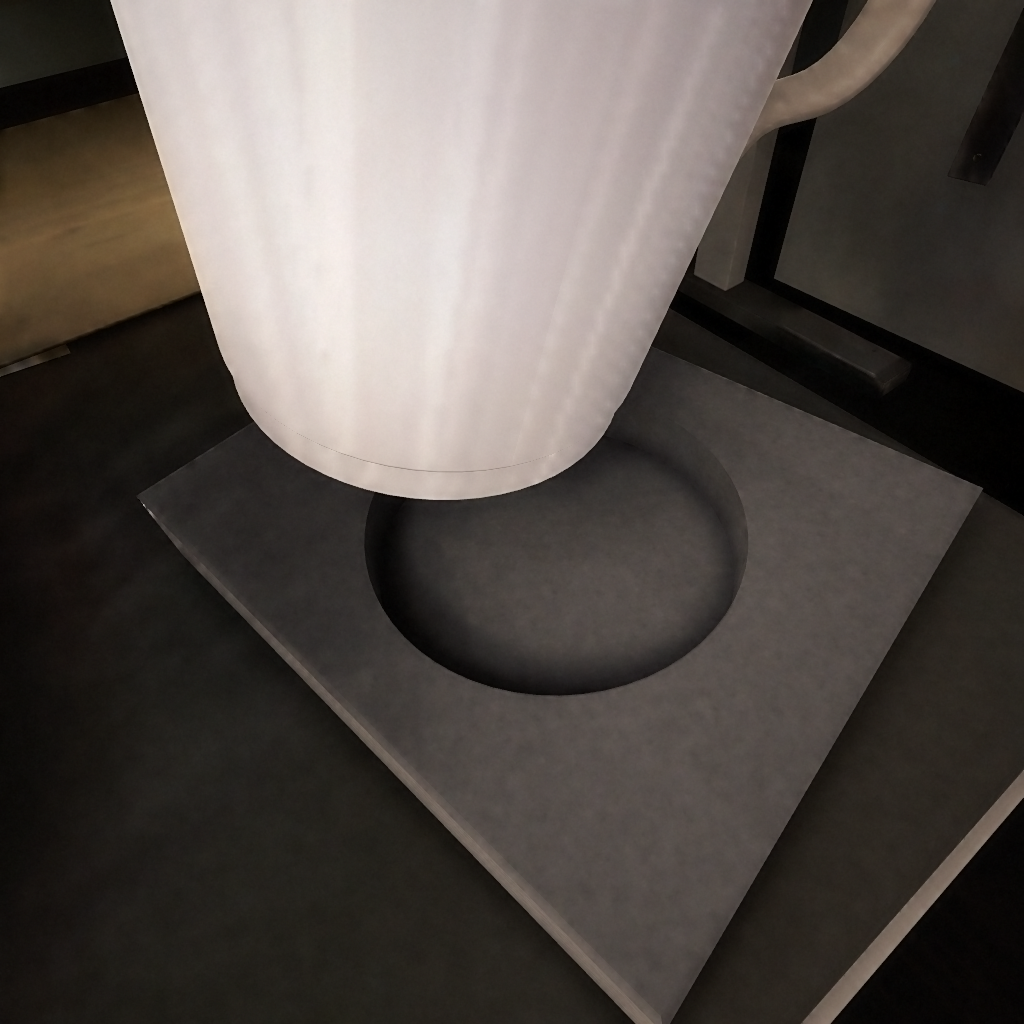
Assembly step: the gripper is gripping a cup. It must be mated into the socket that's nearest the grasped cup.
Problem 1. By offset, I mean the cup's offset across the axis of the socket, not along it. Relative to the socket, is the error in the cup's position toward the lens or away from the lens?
Away from the lens

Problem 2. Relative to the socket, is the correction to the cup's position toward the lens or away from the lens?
Toward the lens

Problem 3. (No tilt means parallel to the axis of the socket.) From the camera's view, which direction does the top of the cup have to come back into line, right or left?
Left

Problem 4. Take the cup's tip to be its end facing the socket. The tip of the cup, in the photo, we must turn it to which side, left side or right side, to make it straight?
right

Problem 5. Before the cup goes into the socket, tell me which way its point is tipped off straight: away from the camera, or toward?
Away
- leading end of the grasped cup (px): [433, 352]
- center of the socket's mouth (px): [550, 512]
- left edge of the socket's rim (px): [359, 535]
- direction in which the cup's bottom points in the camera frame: [-0.15, 0.61, 0.78]
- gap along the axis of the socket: 22 mm
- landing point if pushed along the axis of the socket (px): [452, 447]
